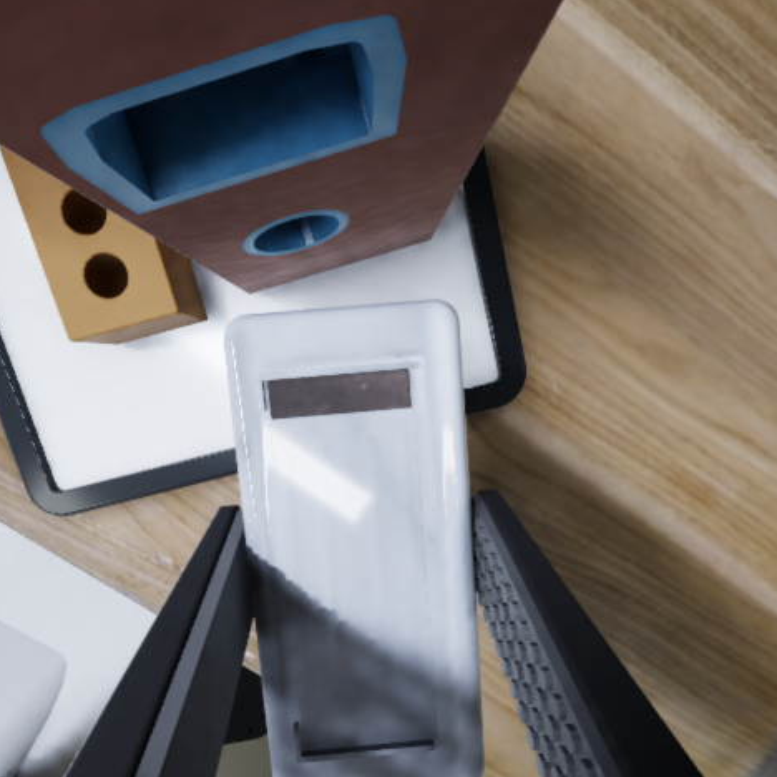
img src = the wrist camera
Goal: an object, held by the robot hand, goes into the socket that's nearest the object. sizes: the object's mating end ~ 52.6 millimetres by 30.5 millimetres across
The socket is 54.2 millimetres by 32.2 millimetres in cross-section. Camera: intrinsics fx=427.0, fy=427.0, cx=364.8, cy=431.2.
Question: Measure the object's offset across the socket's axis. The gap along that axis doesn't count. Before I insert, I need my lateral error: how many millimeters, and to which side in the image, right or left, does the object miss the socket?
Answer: 9.2 mm, right

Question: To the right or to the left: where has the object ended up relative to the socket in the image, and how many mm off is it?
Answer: To the right, 9.2 mm

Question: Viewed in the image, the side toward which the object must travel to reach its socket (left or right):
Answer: Left

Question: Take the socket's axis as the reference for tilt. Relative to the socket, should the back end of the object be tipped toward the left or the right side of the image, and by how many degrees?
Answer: Toward the right side, 11 degrees

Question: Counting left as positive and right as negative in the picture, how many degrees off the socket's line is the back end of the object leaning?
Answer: 11°

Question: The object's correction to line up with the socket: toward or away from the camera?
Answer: Toward

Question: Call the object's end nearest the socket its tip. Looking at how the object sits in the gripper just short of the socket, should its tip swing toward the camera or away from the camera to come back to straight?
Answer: Its tip should swing 3° toward the camera.

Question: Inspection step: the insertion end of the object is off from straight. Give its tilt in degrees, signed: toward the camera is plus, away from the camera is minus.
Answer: -3°
